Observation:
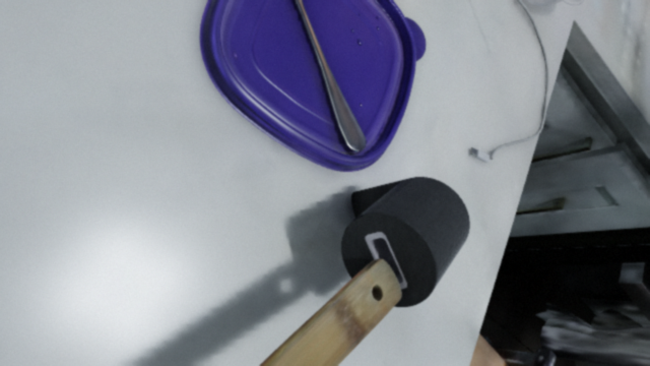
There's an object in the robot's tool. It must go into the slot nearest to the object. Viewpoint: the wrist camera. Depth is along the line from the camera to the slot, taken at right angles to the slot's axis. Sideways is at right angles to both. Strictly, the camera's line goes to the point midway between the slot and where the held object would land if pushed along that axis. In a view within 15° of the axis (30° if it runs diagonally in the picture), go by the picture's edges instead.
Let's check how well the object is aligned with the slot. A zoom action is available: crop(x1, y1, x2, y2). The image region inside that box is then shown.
crop(290, 180, 450, 340)
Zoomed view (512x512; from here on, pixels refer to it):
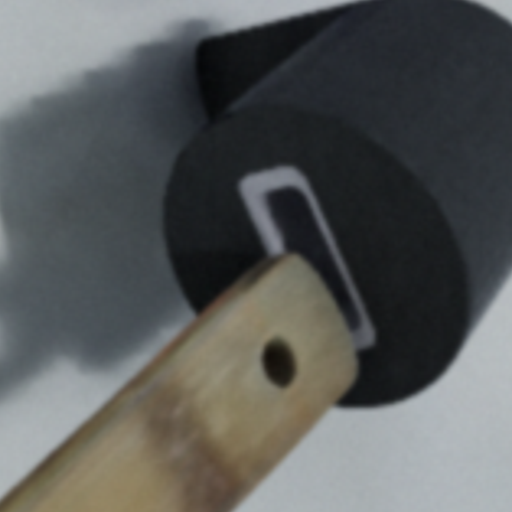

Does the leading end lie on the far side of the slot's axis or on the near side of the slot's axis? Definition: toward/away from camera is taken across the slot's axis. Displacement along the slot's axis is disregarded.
far side

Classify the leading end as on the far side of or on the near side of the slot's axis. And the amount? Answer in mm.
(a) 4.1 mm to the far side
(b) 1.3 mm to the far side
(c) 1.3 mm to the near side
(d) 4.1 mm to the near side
a

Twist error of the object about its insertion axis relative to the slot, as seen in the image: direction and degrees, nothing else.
counterclockwise 5°

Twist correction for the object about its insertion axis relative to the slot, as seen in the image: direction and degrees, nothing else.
clockwise 5°

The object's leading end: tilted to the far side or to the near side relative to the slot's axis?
near side
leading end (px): (322, 304)
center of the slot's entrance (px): (306, 261)
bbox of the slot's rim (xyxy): [248, 182, 366, 337]
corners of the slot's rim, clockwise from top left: (248, 195), (300, 182), (366, 329), (313, 337)
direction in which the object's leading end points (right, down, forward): [0.62, -0.35, 0.70]
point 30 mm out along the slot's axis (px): (223, 353)
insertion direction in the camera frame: [0.53, -0.32, 0.78]
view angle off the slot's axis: 39°
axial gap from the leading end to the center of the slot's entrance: 0.6 mm
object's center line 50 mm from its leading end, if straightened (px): (175, 477)
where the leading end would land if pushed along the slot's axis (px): (324, 302)
